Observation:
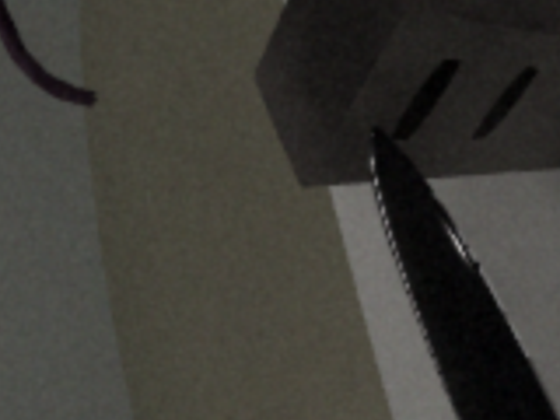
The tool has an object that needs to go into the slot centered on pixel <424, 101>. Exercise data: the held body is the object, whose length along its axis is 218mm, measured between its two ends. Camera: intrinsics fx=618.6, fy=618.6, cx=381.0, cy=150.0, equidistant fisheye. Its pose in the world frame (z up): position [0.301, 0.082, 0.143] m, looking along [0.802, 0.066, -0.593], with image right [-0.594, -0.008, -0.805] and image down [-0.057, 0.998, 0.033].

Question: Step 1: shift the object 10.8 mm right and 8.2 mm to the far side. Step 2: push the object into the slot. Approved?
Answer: Not yet. Swing the object's rear end 3° right and 4° to the far side, pivoting on its leading end. Then make that move, and guide it straight in.

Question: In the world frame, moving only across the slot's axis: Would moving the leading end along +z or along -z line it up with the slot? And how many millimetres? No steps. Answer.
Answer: 13.4 mm -z

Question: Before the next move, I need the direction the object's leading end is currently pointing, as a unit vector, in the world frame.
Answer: [0.71, -0.70, -0.08]

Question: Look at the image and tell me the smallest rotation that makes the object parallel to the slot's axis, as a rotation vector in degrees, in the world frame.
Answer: [-3, -3, -1]

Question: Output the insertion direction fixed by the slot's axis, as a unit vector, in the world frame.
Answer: [0.70, -0.71, 0.00]

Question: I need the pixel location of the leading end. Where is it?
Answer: [371, 131]

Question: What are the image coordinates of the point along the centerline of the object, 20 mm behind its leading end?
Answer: [416, 226]

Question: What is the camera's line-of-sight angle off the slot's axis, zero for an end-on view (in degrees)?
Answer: 57

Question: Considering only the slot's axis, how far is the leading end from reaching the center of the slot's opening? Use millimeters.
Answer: 5.2 mm

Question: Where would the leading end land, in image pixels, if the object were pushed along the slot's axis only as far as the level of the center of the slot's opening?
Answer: [359, 110]

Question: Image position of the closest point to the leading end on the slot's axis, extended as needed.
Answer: [437, 121]

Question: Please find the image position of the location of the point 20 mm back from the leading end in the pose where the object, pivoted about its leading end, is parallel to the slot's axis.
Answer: [423, 227]
